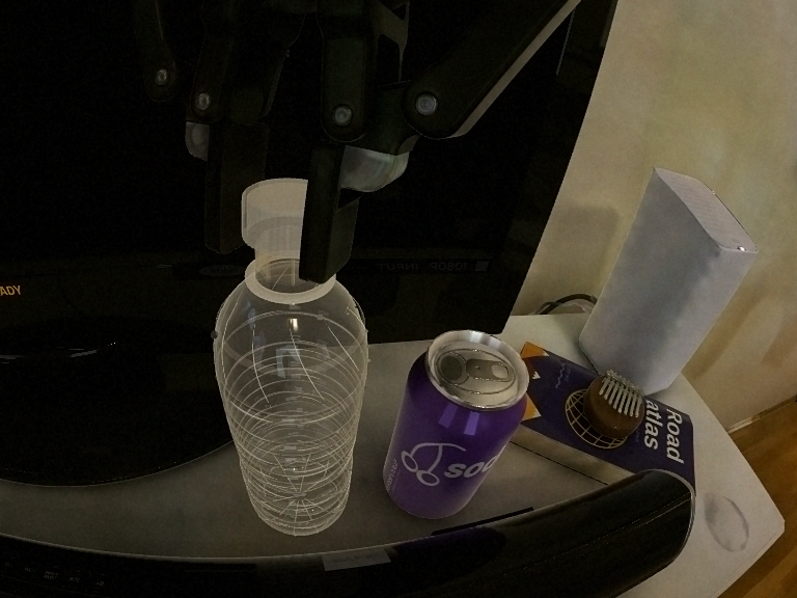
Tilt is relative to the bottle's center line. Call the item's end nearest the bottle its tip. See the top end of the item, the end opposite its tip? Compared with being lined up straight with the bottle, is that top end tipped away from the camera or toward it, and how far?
Away from the camera, 2 degrees.

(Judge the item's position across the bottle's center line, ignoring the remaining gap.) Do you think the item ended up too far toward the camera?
Yes

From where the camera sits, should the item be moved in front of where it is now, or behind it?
behind

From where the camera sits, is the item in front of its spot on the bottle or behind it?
in front

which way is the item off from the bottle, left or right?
left

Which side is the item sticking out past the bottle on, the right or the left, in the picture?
left
